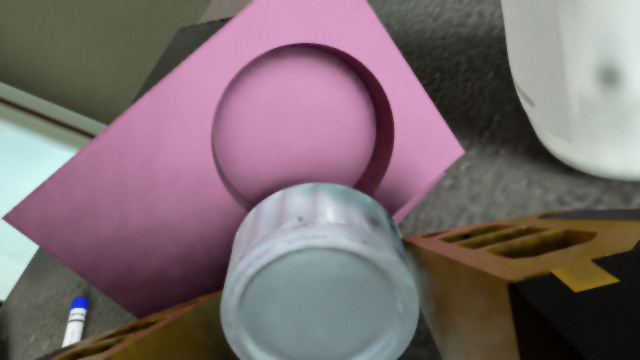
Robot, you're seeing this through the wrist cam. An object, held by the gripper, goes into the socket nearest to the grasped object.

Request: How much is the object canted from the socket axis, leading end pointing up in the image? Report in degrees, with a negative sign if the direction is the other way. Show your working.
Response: Leading end at [318, 261]
20 mm back along its center line: [320, 311]
If it were straight, that would be at [340, 303]
The difference has a component of 6.6 px down in the image
At about 3.98 px/mm, that's 6.6 / 3.98 = 1.7 mm
Its rear end leans asin(1.7 / 20) = 5° that way, so its leading end points up in the image
=> 5
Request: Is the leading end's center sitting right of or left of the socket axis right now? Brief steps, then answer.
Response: Leading end at [318, 261], socket at [308, 141]
Gap along the axis ≈ 8.8 mm
Pushed straight in, it lands at [311, 247]
Its miss has a component of 2.3 px right
Scale that way ≈ 3.51 px/mm
Offset = 2.3 / 3.51 = 0.7 mm
=> Right
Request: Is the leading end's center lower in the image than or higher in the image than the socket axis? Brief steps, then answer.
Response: Leading end at [318, 261], socket at [308, 141]
Gap along the axis ≈ 8.8 mm
Pushed straight in, it lands at [311, 247]
Its miss has a component of 105.6 px down in the image
Scale that way ≈ 3.41 px/mm
Offset = 105.6 / 3.41 = 31.0 mm
=> Lower
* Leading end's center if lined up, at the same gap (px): [315, 147]
